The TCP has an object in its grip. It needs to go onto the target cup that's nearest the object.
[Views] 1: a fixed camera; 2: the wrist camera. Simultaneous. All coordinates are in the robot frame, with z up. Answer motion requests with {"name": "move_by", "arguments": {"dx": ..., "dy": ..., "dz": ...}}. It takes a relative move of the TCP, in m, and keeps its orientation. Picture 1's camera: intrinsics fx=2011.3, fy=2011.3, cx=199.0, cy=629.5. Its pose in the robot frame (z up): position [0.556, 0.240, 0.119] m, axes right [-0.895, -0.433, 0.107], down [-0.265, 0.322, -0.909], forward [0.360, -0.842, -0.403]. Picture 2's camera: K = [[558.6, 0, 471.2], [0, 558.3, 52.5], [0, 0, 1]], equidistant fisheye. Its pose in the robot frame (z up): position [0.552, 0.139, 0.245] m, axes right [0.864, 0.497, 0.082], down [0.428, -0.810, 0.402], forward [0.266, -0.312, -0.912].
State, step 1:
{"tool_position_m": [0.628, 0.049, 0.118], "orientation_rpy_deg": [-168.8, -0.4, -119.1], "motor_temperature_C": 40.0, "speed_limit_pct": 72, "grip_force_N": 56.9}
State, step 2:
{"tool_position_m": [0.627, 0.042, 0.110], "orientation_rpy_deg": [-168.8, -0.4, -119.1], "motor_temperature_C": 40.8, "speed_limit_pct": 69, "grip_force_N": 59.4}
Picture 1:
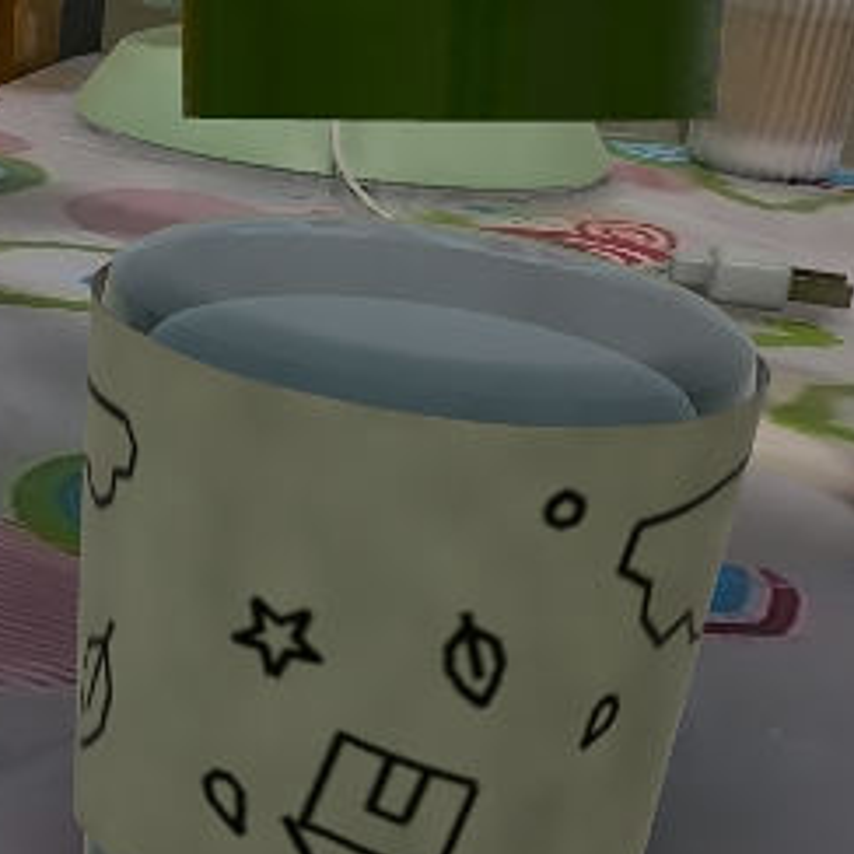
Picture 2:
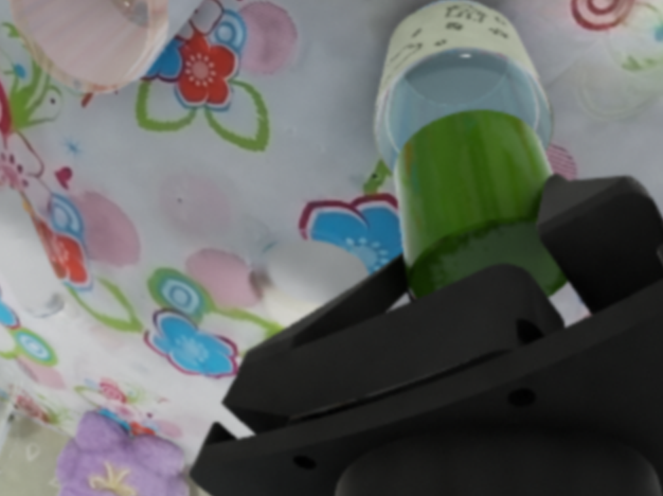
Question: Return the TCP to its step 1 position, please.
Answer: {"name": "move_by", "arguments": {"dx": 0.001, "dy": 0.007, "dz": 0.008}}

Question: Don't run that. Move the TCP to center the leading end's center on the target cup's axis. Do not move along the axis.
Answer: {"name": "move_by", "arguments": {"dx": -0.002, "dy": 0.003, "dz": 0.000}}

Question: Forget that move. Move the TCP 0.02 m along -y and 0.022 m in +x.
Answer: {"name": "move_by", "arguments": {"dx": 0.022, "dy": -0.020, "dz": 0.000}}
